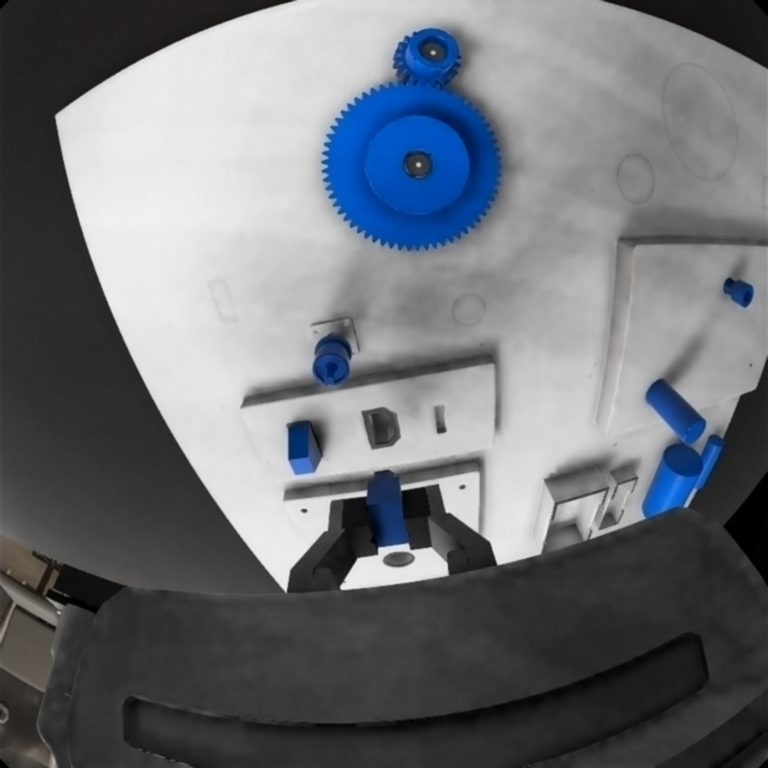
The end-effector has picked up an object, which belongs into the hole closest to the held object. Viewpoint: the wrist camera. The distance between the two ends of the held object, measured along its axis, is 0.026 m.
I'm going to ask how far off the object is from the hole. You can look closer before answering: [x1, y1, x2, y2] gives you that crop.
[280, 380, 460, 560]
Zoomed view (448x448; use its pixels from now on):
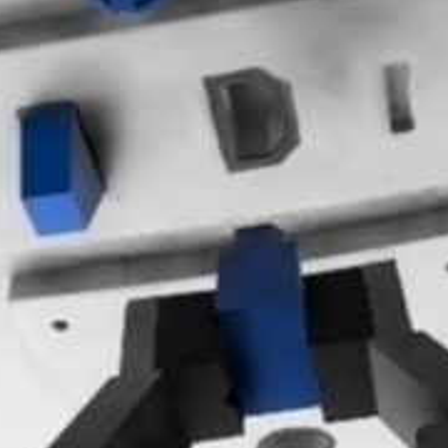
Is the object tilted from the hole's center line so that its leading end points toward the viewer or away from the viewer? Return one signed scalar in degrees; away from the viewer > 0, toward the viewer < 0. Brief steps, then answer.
Leading end at [267, 265]
20 mm back along its center line: [270, 336]
If it were straight, that would be at [275, 359]
The difference has a component of 19.6 px toward the viewer
At about 3.84 px/mm, that's 19.6 / 3.84 = 5.1 mm
Its rear end leans asin(5.1 / 20) = 15° that way, so its leading end points away from the viewer
So: 15
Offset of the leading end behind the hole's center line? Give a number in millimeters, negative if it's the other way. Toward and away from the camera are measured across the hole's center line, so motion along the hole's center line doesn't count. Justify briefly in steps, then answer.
Leading end at [267, 265], hole at [255, 121]
Gap along the axis ≈ 27.4 mm
Pushed straight in, it lands at [258, 159]
Its miss has a component of 38.0 px away from the viewer
Scale that way ≈ 4.03 px/mm
Offset = 38.0 / 4.03 = 9.4 mm
So: 9.4
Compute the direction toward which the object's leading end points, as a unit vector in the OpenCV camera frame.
[-0.02, -0.30, 0.95]
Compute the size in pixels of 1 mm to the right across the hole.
5.4
